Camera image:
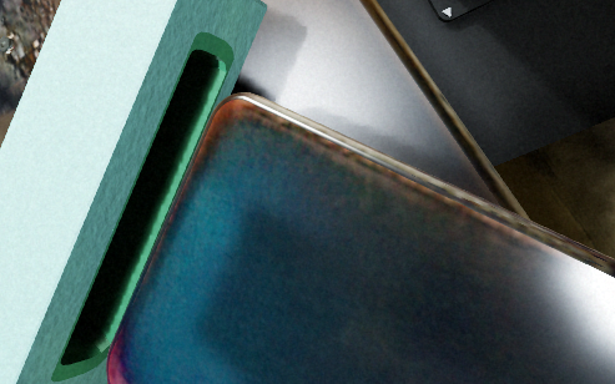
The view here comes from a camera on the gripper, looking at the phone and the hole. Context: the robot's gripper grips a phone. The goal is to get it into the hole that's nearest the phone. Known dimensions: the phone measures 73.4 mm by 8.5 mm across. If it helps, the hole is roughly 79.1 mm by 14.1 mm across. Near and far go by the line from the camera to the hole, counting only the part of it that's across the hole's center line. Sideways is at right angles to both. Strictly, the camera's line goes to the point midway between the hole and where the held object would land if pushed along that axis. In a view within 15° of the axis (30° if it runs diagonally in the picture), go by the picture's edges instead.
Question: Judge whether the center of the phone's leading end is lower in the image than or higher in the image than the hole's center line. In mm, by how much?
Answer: Lower, 0.5 mm

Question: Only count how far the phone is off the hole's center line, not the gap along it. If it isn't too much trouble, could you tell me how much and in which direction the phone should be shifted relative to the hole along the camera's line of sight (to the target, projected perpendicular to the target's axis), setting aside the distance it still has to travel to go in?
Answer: 2.4 mm toward the camera
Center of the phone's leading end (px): (169, 229)
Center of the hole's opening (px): (147, 209)
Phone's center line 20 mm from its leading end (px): (230, 281)
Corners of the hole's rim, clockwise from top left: (193, 45), (230, 62), (106, 353), (57, 368)
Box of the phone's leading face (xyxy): [99, 95, 236, 363]
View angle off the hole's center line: 51 degrees
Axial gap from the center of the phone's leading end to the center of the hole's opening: 6.9 mm
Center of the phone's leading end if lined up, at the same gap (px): (165, 224)
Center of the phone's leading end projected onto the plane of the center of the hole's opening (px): (150, 215)
